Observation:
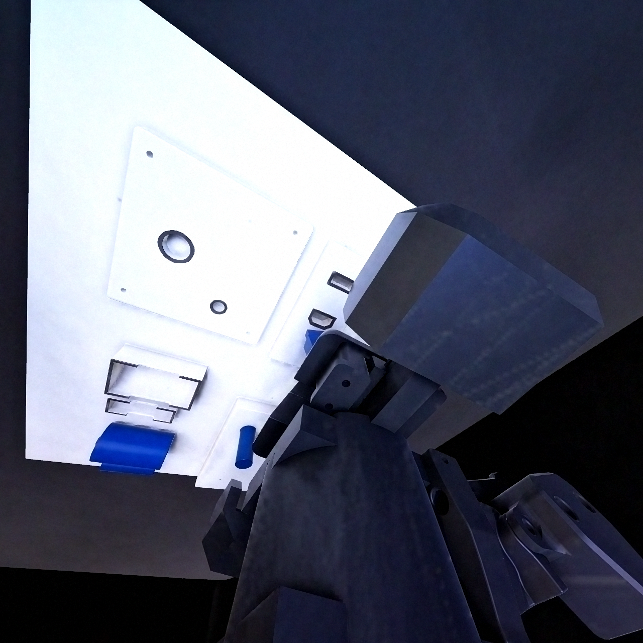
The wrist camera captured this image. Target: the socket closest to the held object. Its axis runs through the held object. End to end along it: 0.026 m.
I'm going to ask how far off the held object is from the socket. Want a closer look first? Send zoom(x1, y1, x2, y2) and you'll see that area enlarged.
zoom(260, 280, 360, 380)
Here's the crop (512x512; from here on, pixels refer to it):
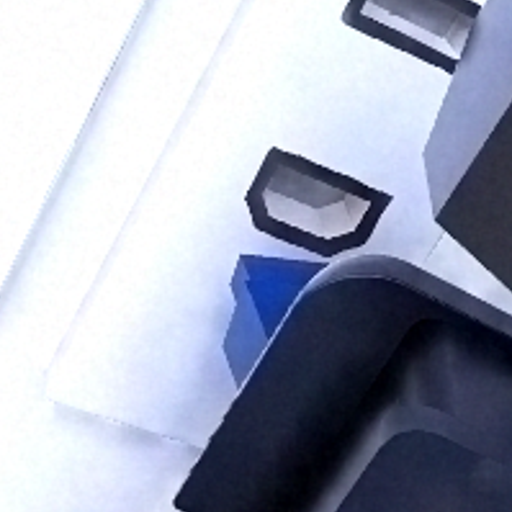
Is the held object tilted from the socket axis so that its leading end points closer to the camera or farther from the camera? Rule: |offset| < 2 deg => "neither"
closer
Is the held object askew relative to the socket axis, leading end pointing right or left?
left
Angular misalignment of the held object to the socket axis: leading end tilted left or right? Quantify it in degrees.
left, 6 deg
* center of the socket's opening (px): [313, 207]
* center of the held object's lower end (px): [283, 280]
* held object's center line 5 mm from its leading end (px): [291, 299]
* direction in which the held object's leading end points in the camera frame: [-0.27, -0.54, 0.80]
